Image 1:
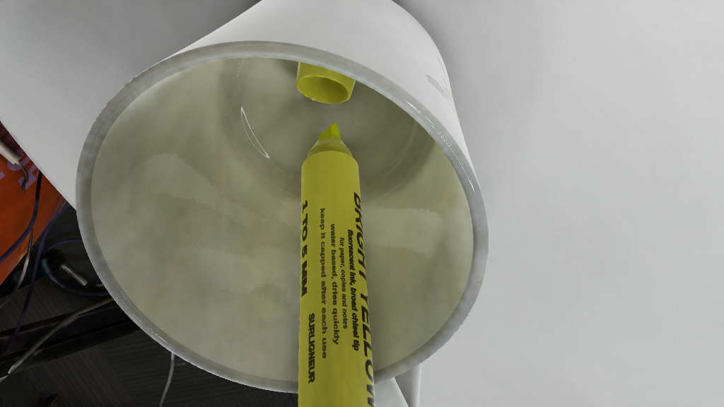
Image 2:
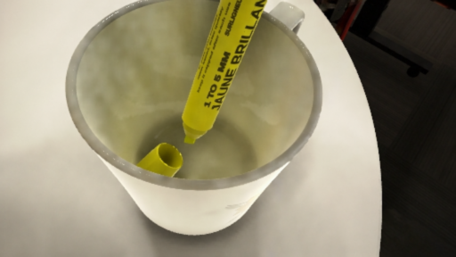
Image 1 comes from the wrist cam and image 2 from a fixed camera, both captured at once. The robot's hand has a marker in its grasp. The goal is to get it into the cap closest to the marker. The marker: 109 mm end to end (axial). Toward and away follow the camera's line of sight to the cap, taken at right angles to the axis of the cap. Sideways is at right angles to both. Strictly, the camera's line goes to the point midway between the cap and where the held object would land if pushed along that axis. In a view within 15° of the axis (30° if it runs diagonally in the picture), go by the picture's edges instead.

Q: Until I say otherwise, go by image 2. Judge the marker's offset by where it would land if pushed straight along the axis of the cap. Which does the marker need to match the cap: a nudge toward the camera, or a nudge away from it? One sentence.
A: It needs a nudge toward the camera.
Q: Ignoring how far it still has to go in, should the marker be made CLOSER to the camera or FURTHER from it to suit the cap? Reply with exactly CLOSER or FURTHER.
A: CLOSER
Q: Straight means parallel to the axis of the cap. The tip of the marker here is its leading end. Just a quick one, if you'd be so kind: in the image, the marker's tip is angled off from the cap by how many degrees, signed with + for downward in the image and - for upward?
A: +19°
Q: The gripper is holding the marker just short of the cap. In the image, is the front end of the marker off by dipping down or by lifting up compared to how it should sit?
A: down
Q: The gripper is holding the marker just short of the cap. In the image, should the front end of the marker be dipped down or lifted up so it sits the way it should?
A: up
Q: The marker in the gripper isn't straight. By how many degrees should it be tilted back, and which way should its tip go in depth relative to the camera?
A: 6°, tip toward the camera
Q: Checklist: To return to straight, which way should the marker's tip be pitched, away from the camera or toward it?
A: The tip should be pitched 6° toward the camera.
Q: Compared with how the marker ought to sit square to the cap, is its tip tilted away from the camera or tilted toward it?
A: Away from the camera
